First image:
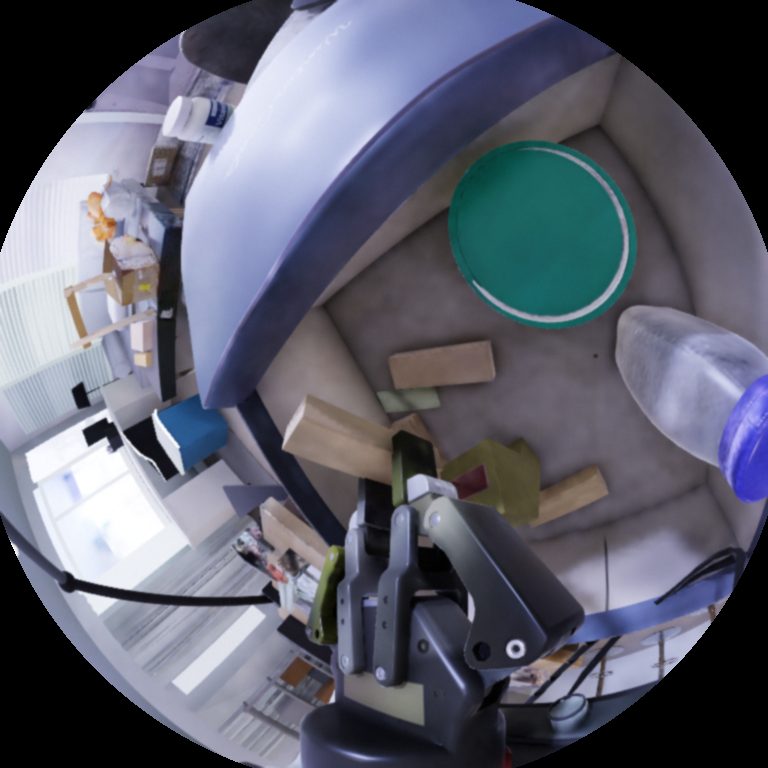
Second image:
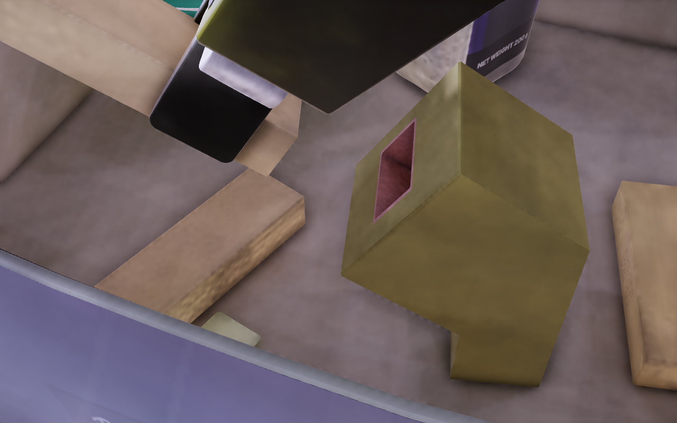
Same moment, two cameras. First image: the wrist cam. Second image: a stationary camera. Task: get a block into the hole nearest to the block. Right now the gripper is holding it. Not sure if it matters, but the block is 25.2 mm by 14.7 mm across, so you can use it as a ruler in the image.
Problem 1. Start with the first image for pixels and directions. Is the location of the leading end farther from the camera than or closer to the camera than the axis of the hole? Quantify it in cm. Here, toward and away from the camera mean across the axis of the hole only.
Farther, 0.49 cm
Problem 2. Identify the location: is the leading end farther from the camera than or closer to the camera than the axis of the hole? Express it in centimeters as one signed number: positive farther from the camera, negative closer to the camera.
0.49
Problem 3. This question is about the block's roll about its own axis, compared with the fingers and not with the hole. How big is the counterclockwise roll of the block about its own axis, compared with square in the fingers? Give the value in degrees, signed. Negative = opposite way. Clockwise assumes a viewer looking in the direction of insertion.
6
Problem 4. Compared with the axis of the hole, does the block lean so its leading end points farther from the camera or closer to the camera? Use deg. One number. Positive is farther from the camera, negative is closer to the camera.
-1
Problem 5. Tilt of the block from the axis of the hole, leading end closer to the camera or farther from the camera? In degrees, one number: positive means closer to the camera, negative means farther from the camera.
1
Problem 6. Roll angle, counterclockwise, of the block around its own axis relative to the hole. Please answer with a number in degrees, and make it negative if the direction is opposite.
8
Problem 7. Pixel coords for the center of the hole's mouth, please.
(468, 484)
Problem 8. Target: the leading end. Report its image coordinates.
(425, 471)
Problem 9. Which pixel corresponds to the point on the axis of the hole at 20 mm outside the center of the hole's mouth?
(446, 477)
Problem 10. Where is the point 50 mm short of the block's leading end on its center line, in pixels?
(343, 442)
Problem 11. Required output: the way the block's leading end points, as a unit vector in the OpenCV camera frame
[0.83, 0.41, 0.39]
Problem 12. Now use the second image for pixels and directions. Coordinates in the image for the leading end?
(286, 127)
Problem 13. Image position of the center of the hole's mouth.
(395, 169)
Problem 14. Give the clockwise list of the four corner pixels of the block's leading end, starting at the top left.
(304, 80), (298, 137), (267, 178), (276, 119)
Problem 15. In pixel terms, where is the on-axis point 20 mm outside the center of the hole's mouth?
(332, 133)
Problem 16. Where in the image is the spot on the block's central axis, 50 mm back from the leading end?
(98, 26)
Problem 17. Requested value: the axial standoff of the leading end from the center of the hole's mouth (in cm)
3.17 cm
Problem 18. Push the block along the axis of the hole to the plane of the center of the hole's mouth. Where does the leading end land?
(388, 185)
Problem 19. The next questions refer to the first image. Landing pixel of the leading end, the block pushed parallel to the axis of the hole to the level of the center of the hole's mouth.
(463, 483)
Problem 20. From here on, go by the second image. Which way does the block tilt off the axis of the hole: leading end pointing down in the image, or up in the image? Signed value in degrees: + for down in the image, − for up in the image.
-1
